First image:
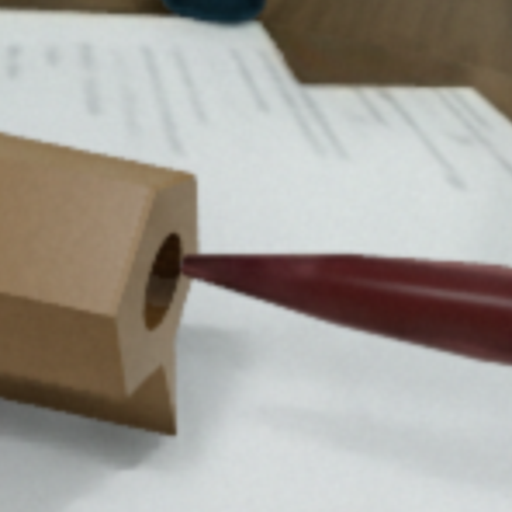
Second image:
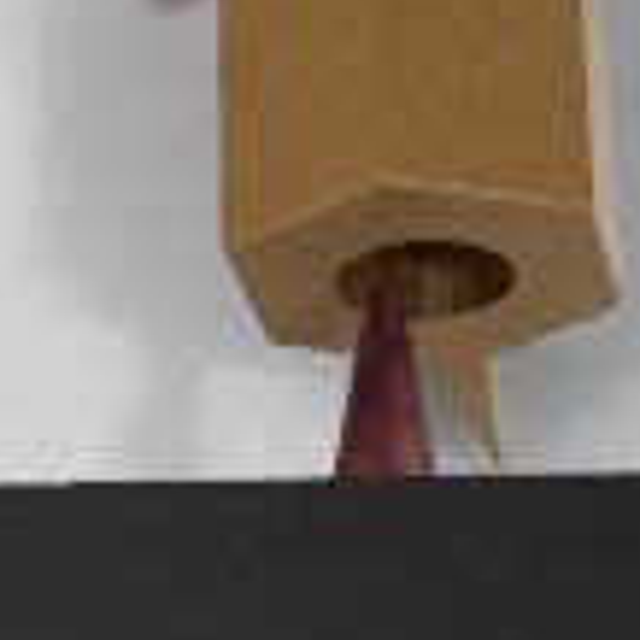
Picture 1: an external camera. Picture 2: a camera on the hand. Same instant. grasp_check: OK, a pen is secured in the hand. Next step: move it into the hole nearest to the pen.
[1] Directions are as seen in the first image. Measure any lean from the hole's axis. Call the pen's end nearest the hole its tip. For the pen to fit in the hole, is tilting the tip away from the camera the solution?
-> No

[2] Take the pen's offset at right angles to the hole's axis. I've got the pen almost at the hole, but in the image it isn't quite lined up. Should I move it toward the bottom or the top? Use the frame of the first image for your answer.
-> bottom

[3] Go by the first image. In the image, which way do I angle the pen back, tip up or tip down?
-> Tip up

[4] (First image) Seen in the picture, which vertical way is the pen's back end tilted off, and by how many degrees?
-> Up, 3.1°

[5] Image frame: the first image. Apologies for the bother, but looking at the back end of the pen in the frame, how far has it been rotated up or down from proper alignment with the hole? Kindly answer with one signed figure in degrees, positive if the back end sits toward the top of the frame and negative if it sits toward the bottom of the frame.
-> +3.1°

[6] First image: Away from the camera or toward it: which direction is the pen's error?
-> Toward the camera.

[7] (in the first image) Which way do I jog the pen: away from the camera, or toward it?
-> away

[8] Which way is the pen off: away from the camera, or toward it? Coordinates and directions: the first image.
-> toward
